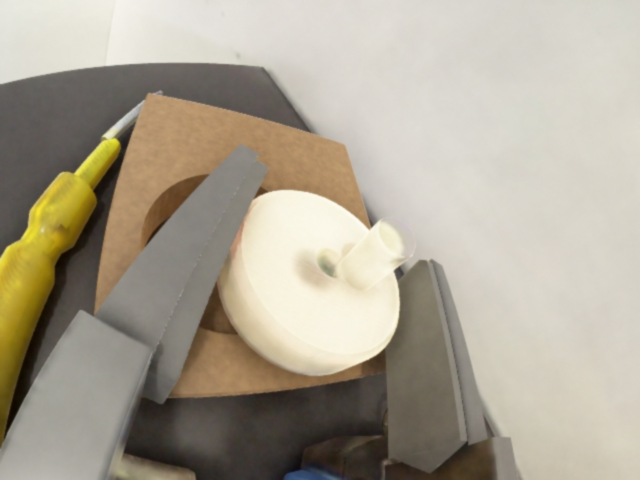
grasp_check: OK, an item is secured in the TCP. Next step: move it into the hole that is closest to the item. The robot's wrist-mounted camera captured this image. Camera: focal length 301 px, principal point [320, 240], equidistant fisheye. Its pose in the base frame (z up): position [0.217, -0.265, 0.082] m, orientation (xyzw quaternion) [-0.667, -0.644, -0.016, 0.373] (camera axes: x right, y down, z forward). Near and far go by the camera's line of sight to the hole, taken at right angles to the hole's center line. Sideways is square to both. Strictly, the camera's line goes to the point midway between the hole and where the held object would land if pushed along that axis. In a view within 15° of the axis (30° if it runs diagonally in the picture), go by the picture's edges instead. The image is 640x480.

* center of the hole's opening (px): [231, 244]
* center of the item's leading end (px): [301, 289]
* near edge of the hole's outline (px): [168, 306]
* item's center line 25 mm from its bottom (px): [371, 225]
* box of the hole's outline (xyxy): [140, 174, 310, 334]
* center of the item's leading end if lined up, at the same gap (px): [235, 237]
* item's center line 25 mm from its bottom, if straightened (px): [369, 236]
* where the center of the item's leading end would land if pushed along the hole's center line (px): [295, 294]
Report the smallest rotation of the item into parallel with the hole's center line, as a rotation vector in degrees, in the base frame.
[3, 6, 0]
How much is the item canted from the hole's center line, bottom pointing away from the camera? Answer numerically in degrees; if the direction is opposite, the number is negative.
-6
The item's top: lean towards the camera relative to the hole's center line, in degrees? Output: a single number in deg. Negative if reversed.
-6
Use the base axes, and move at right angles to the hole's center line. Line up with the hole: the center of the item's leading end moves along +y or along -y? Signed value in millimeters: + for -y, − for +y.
15.1
